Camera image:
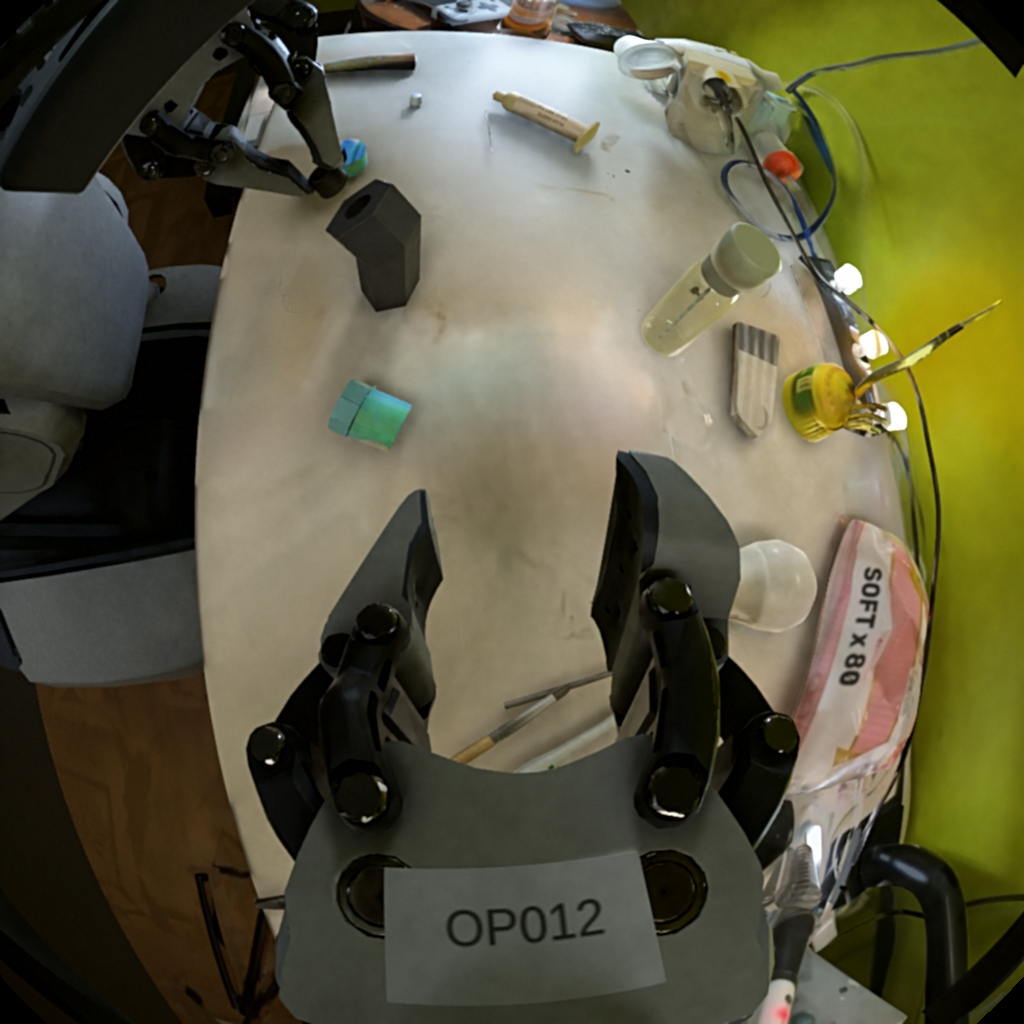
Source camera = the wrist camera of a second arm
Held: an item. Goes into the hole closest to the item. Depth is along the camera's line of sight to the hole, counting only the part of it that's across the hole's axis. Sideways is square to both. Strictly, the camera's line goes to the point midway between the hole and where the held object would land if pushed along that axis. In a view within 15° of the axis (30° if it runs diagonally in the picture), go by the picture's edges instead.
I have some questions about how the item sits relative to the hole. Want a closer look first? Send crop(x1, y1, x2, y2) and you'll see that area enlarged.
crop(300, 150, 400, 250)
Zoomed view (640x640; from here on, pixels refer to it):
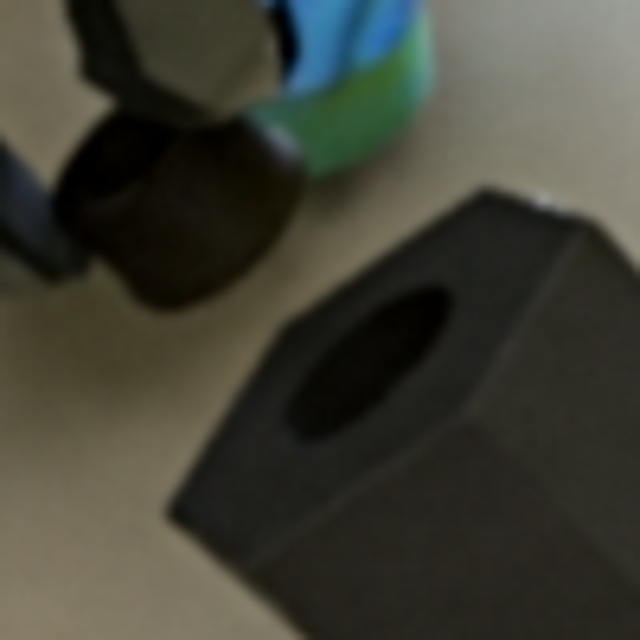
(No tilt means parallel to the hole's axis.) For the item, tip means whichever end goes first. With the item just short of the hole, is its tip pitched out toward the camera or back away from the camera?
Back away from the camera
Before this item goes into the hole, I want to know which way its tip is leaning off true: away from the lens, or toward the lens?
Away from the lens
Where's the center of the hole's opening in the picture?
(365, 364)
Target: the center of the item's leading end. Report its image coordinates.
(223, 229)
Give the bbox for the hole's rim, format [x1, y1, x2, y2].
[280, 284, 453, 446]
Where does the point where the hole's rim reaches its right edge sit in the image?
(448, 287)
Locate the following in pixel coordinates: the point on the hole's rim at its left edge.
(283, 441)
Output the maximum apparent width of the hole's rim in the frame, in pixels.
224
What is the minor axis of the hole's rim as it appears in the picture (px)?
76
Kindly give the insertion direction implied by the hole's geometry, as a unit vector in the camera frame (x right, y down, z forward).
[0.44, 0.26, 0.86]
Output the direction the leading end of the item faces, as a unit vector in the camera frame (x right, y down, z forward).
[0.35, 0.07, 0.93]
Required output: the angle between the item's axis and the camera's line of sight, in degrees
60
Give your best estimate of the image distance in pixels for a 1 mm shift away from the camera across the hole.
4.5
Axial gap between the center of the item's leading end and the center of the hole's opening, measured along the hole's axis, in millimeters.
18 mm
